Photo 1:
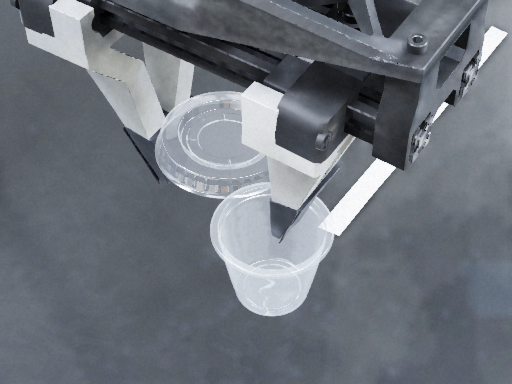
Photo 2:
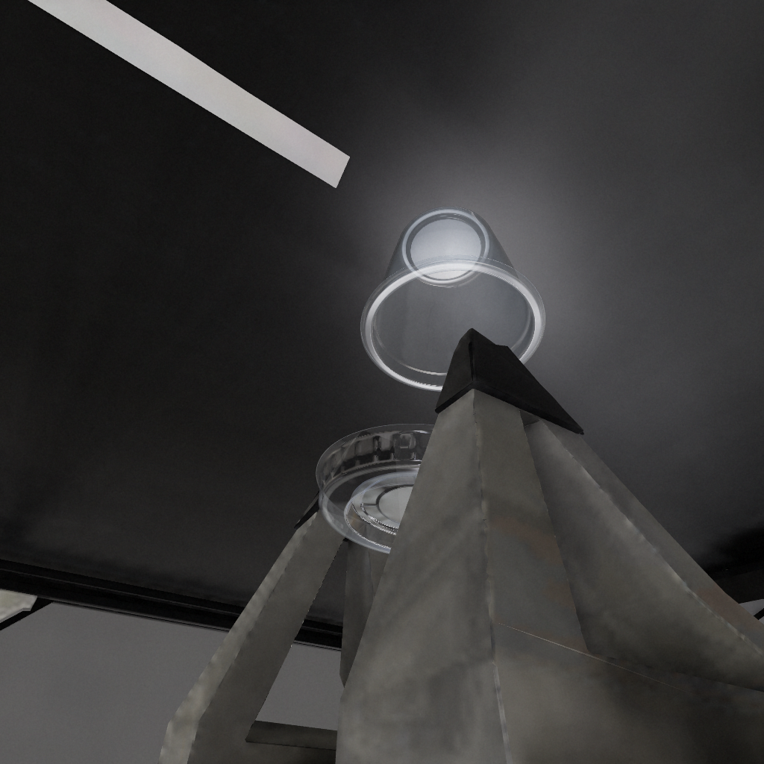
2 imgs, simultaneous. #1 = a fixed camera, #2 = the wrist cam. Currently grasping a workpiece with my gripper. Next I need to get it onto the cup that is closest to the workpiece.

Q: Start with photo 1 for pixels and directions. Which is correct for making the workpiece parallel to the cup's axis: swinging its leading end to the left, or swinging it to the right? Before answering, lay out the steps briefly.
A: Leading end at [226, 149]
10 mm back along its center line: [226, 126]
If it were straight, that would be at [225, 127]
The difference has a component of 1.1 px to the right
At about 3.07 px/mm, that's 1.1 / 3.07 = 0.4 mm
Its tail end leans asin(0.4 / 10) = 2° that way, so its leading end points to the left
Answer: Right

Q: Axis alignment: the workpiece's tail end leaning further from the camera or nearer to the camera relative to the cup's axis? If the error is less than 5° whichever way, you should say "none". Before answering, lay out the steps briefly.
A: If it were straight, the workpiece would be seen about 44° from end-on
It's seen about 47° from end-on
Its tail end leans 47 - 44 = 3° further from the camera, so its leading end points nearer to the camera
Answer: none

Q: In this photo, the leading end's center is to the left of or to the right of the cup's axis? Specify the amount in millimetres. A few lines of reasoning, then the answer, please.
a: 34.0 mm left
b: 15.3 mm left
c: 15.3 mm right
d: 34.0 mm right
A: Leading end at [226, 149], cup at [272, 226]
Gap along the axis ≈ 31.9 mm
Pushed straight on, it lands at [228, 211]
Its miss has a component of 43.5 px to the left
Scale that way ≈ 2.84 px/mm
Offset = 43.5 / 2.84 = 15.3 mm
Answer: b

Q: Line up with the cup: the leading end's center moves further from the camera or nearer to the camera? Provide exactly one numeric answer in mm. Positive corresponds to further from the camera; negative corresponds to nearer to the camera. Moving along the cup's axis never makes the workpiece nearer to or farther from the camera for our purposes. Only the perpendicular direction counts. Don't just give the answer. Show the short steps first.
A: Photo 1: leading end at [226, 149], cup at [272, 226]
Photo 2: leading end at [421, 488], cup at [451, 336]
Let g be the gap along the axis, d the offset away from photo 1's camera, and s the offset to the right in photo 1
s ≈ -15.3 mm
In photo 1 it looks 25.6 mm out along the axis: 0.64 g + 0.76 d + 0.02 s = 25.6
In photo 2 it looks -8.6 mm across the axis (right is positive): -0.99 d + 0.11 s = -8.6
Solving: g = 32.2 mm, d = 7.0 mm
Answer: -7.0
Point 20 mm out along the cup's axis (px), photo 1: [272, 188]
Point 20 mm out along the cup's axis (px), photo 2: [455, 403]
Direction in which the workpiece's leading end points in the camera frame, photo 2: [0.10, -0.74, 0.66]
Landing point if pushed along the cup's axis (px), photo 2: [420, 377]
